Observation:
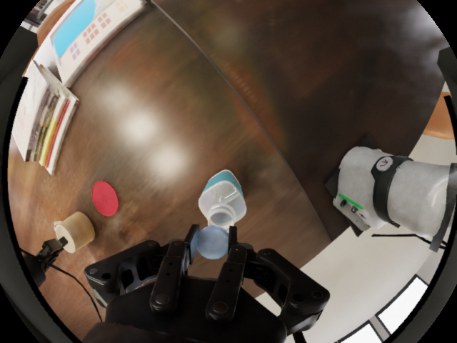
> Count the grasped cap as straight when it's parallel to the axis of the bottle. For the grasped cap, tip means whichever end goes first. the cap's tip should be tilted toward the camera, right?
yes
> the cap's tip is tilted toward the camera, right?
no
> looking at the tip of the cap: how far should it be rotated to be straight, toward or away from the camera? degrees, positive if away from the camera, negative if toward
-22°
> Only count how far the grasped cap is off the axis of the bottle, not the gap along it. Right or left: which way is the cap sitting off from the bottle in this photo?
left
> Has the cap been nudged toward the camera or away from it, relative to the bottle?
Away from it
